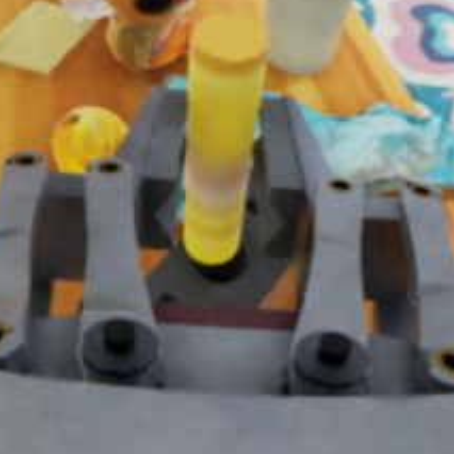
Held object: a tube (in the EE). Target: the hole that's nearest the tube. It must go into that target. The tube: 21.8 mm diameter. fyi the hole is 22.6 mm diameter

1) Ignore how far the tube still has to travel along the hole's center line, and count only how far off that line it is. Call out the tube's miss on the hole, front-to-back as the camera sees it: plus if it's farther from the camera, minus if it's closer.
+3 mm
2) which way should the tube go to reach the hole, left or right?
right
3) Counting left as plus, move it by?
-4 mm
